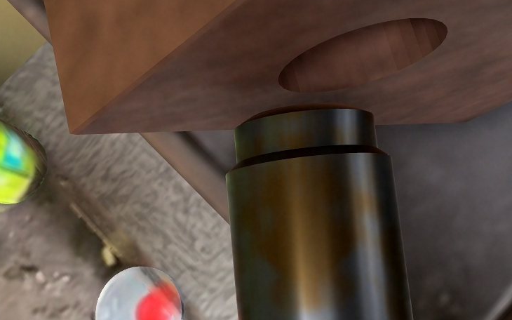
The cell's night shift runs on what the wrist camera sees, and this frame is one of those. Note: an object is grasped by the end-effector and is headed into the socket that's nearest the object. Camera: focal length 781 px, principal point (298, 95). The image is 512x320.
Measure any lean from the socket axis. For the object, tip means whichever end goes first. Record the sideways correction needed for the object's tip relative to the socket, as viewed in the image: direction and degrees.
Left, 10°

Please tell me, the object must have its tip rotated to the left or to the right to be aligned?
To the left.

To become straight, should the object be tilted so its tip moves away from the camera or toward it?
It should be tilted so its tip moves away from the camera.

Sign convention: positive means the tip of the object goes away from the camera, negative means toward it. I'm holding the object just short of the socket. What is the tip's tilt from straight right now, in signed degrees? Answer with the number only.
-4

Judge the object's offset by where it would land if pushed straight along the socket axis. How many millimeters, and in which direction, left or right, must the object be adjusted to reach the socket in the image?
15 mm, right

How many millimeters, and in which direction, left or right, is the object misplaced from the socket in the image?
15 mm, left

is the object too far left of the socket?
yes
